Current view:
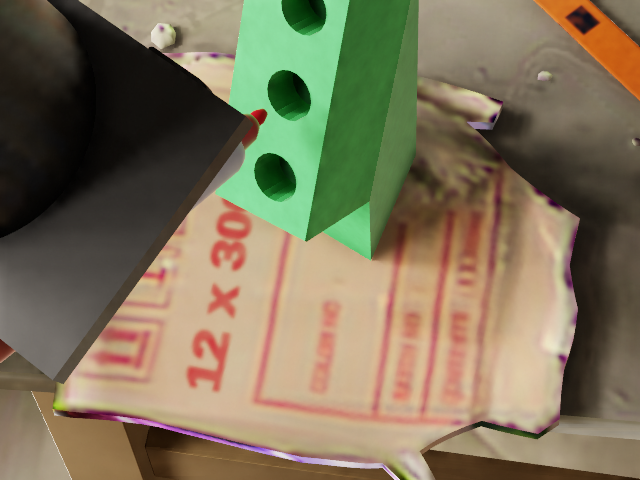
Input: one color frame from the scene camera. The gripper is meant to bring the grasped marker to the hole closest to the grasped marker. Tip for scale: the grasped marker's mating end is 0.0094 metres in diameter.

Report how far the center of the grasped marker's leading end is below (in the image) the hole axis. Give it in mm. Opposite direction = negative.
1
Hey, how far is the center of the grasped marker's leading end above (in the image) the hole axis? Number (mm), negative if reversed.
-1
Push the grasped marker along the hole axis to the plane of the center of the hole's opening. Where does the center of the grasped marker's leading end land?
(286,100)
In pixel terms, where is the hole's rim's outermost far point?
(271,105)
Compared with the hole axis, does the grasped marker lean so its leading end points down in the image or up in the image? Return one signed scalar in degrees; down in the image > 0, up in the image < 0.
-9.2
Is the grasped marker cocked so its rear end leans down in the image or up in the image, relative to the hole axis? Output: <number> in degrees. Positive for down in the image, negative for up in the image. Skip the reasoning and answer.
9.2
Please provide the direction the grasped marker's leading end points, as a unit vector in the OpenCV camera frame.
[0.62, -0.56, 0.55]
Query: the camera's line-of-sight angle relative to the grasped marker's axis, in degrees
55.1°
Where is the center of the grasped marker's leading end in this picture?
(265,111)
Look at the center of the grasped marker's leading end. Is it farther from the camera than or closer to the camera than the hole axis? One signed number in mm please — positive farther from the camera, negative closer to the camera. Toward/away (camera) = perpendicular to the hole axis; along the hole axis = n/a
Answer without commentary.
2
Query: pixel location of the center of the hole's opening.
(289,95)
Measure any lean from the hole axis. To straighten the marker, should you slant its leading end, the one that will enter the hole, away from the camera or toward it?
away
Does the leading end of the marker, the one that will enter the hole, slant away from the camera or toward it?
toward
